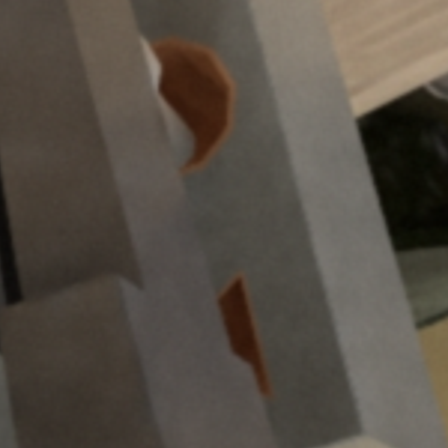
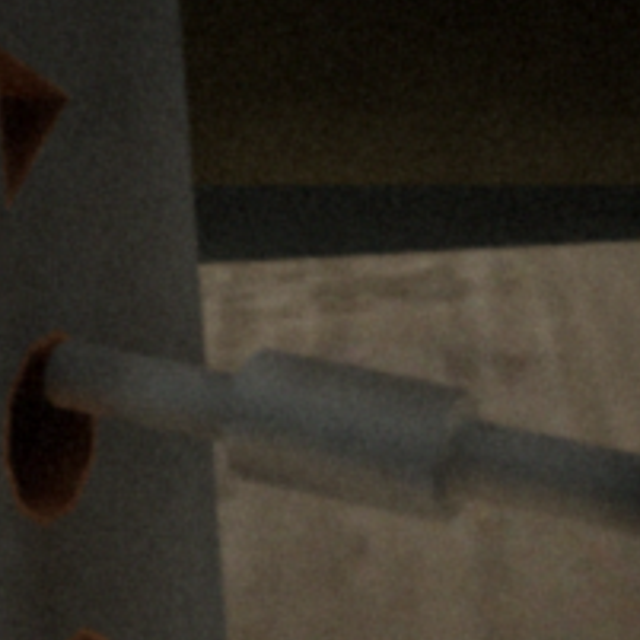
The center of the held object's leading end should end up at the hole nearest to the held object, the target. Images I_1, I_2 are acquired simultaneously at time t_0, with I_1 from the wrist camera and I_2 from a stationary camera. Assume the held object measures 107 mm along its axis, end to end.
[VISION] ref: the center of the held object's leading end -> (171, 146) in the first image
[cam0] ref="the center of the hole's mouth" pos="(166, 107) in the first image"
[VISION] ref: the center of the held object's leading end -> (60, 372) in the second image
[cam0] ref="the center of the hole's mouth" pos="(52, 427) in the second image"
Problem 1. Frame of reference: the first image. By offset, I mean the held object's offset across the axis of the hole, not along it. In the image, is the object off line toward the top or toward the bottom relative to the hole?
Toward the bottom
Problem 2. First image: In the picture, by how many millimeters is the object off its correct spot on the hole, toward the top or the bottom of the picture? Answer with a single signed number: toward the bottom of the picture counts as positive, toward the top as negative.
+4.1 mm
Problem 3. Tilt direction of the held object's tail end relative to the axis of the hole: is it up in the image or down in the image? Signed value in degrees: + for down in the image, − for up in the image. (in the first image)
-7.0
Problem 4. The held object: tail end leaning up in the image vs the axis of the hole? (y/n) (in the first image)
yes
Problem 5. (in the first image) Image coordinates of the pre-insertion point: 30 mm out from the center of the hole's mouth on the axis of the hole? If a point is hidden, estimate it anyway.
(40, 6)
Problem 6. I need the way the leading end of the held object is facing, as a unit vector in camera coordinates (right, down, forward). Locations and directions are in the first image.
[0.34, 0.48, 0.81]
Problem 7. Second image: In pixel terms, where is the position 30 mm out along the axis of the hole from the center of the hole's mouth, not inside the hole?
(446, 462)
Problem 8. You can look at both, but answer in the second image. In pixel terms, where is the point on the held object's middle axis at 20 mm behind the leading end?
(316, 427)
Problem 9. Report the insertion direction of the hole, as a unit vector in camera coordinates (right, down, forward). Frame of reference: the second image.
[-0.88, -0.03, 0.47]
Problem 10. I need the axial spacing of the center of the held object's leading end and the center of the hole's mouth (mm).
1.1 mm
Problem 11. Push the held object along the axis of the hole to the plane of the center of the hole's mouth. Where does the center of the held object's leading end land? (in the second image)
(47, 371)
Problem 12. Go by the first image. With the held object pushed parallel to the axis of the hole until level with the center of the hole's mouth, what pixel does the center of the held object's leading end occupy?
(175, 149)
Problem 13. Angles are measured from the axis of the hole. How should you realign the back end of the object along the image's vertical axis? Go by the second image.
Tilt it up
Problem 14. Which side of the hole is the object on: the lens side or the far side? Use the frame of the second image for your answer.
the lens side
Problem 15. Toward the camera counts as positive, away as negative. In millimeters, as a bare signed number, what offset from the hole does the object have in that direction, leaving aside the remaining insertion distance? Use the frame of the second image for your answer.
1.4
